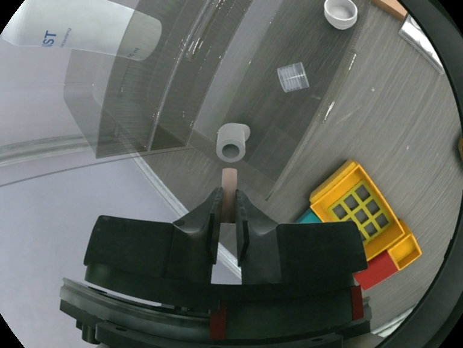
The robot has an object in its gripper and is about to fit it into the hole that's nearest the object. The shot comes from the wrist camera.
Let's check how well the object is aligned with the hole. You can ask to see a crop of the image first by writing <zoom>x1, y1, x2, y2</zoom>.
<zoom>170, 120, 280, 230</zoom>
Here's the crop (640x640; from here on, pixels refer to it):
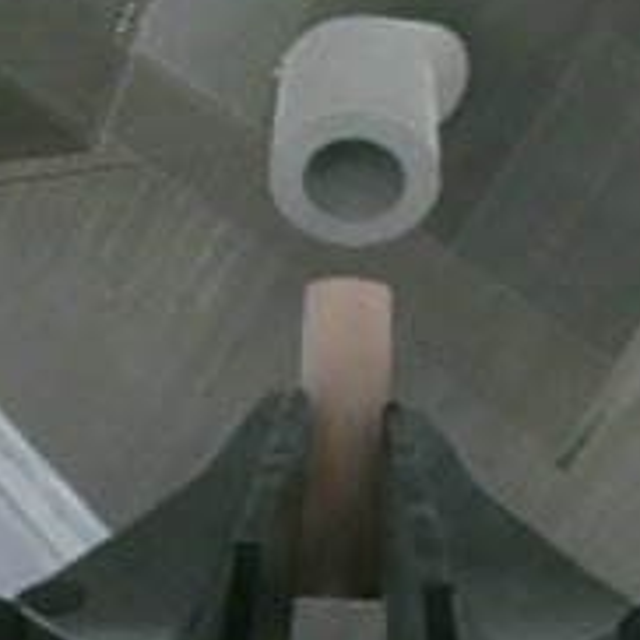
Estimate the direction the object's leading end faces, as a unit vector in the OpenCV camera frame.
[0.03, -0.96, 0.28]
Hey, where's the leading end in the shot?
(348, 291)
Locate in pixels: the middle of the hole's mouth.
(354, 180)
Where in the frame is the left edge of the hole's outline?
(301, 179)
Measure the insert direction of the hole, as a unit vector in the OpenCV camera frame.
[0.01, -0.69, 0.72]
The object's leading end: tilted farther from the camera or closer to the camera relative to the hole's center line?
Closer
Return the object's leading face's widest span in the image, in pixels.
85
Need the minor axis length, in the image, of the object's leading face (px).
26
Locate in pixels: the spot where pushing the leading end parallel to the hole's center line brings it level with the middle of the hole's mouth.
(351, 179)
